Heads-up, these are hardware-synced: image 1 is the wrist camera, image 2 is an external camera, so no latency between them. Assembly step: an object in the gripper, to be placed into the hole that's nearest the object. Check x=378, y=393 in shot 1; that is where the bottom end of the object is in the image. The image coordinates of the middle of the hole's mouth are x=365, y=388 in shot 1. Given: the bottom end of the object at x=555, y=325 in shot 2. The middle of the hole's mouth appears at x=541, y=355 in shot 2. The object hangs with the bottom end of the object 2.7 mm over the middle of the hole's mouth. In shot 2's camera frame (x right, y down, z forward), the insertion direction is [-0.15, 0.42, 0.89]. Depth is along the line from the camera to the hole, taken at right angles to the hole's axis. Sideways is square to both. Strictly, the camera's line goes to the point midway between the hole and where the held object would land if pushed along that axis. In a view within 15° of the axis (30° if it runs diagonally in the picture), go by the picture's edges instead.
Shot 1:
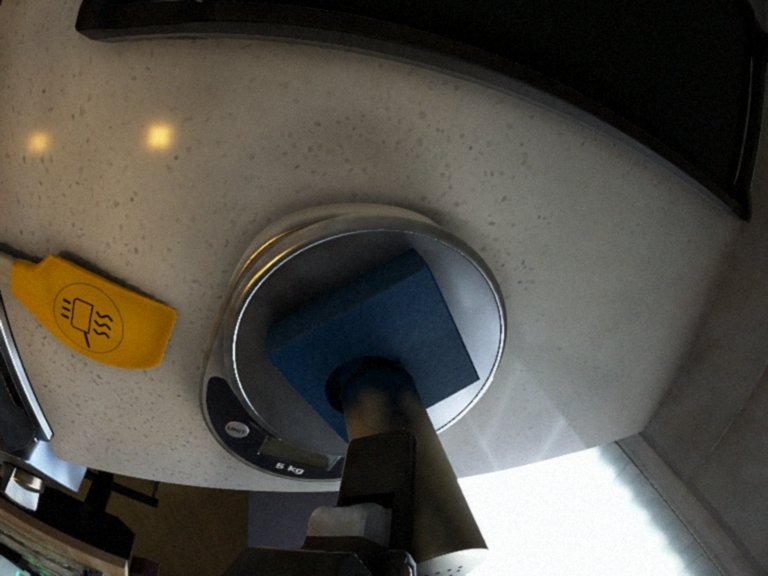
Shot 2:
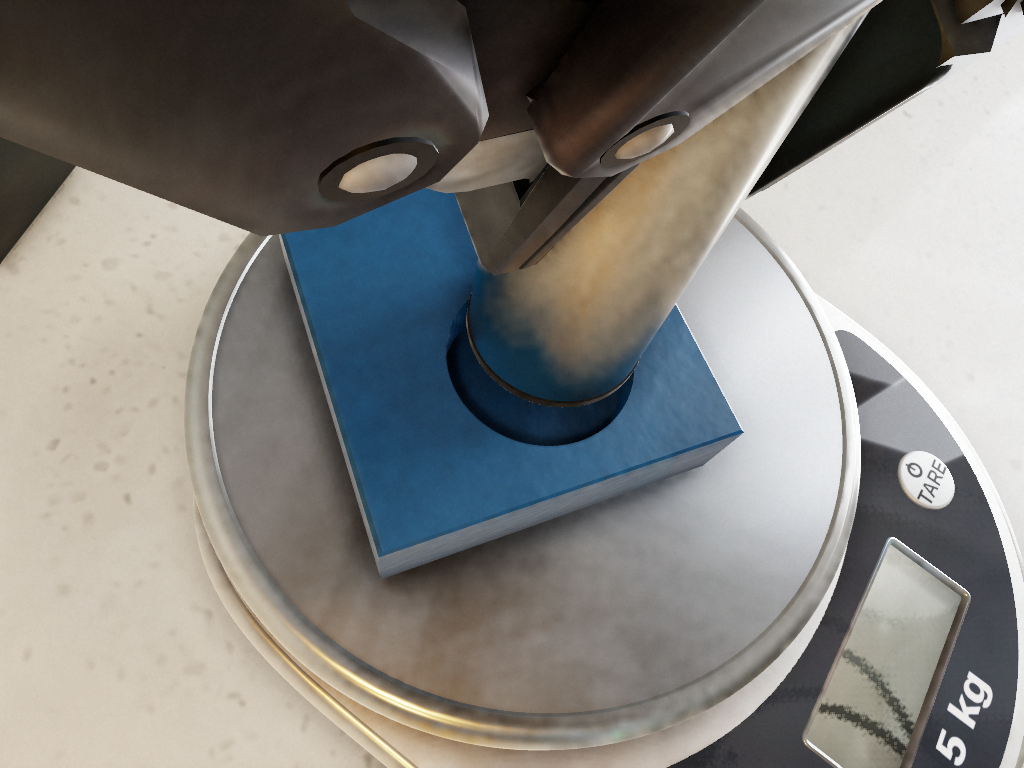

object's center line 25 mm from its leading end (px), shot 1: x=391, y=436
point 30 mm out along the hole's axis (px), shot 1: x=379, y=440
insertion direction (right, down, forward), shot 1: [-0.21, -0.42, 0.88]
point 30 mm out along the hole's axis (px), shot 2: x=580, y=260
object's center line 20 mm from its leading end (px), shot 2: x=580, y=262
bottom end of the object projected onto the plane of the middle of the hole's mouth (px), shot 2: x=552, y=333
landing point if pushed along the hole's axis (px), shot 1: x=376, y=389
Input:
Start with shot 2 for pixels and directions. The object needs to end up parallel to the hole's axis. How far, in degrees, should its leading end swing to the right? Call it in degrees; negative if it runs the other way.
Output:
-1
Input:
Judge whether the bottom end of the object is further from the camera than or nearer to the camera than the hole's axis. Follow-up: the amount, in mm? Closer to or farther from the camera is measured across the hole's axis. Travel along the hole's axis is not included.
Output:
5.3 mm further
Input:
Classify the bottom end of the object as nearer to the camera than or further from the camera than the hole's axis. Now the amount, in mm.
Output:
5.3 mm further
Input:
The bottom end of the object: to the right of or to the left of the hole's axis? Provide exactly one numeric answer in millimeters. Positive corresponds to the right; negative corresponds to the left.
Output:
0.2
